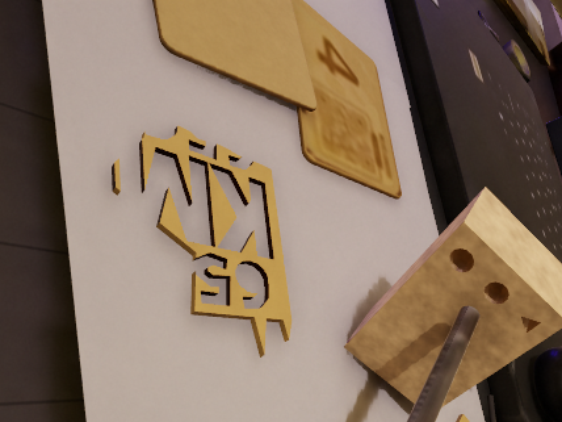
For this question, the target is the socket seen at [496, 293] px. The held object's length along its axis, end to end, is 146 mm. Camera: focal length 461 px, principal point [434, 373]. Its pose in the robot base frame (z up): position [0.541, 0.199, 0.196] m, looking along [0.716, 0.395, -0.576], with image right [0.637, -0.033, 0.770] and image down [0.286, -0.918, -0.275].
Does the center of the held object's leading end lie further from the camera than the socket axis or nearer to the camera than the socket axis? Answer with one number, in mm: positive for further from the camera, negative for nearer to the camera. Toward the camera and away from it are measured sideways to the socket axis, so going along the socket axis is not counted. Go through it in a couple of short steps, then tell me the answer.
Leading end at [469, 314], socket at [496, 293]
Gap along the axis ≈ 4.2 mm
Pushed straight in, it lands at [472, 307]
Its miss has a component of 22.6 px further from the camera
Scale that way ≈ 2.31 px/mm
Offset = 22.6 / 2.31 = 9.8 mm
Answer: 9.8
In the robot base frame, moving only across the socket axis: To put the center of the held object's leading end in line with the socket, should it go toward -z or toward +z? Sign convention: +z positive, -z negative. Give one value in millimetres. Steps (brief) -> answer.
Move to the right ≈ 5.9 mm, along [0.67, -0.40, 0.63]
Move further from the camera ≈ -9.8 mm, along [0.54, -0.32, -0.78]
z: 5.9 × 0.63 + -9.8 × -0.78 = 11.4 mm
Answer: 11.4
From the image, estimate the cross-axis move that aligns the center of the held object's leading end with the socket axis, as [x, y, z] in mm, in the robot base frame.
[-1.3, 0.8, 11.3]
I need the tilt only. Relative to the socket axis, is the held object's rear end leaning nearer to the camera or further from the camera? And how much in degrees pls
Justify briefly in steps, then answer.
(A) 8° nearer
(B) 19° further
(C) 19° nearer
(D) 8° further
Leading end at [469, 314]
30 mm back along its center line: [442, 374]
If it were straight, that would be at [446, 366]
The difference has a component of 9.4 px further from the camera
At about 2.23 px/mm, that's 9.4 / 2.23 = 4.2 mm
Its rear end leans asin(4.2 / 30) = 8° that way, so its leading end points nearer to the camera
Answer: D
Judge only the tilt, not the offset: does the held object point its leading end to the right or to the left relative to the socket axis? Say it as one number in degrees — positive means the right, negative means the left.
1
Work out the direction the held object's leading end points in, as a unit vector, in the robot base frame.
[0.44, 0.89, 0.12]
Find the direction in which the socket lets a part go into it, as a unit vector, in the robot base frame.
[0.51, 0.86, 0.00]
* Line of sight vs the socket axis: 33°
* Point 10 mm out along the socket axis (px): [490, 308]
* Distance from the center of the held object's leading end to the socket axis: 11.4 mm
